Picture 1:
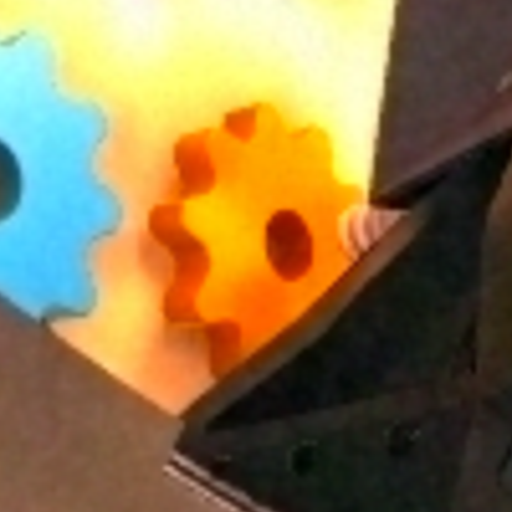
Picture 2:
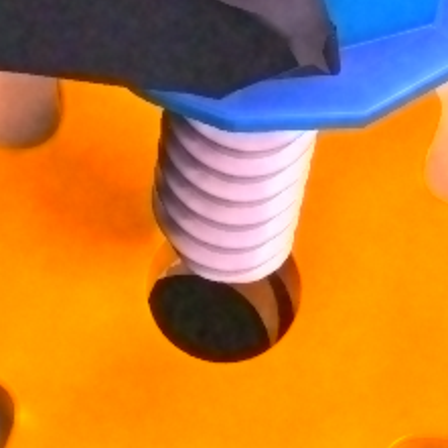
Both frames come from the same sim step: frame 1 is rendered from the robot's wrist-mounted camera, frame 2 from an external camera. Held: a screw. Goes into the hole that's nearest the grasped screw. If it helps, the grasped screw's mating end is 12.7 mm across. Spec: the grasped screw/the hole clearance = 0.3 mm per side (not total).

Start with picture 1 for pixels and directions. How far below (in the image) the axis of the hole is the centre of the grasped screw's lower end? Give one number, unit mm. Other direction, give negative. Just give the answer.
0

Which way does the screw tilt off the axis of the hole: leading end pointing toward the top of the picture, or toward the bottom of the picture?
down

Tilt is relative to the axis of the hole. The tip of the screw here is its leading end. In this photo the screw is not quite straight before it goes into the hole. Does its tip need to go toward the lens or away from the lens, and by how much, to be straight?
Toward the lens, 8°

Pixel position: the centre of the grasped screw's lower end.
(356, 234)

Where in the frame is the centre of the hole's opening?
(289, 245)

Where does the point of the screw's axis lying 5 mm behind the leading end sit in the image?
(375, 228)

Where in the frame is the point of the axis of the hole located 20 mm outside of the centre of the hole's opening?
(373, 229)

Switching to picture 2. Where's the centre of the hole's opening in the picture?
(223, 288)

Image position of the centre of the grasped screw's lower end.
(227, 229)

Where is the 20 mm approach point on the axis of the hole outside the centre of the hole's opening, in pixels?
(232, 215)

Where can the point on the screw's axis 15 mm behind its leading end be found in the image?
(243, 142)

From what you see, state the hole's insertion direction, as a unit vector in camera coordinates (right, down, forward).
[-0.01, 0.29, 0.96]

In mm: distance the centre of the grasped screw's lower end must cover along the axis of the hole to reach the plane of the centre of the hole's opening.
16 mm

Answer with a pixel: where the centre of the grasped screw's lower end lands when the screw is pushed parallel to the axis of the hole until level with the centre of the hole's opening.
(220, 288)

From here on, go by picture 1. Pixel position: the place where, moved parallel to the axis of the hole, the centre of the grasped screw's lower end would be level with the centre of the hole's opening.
(289, 246)
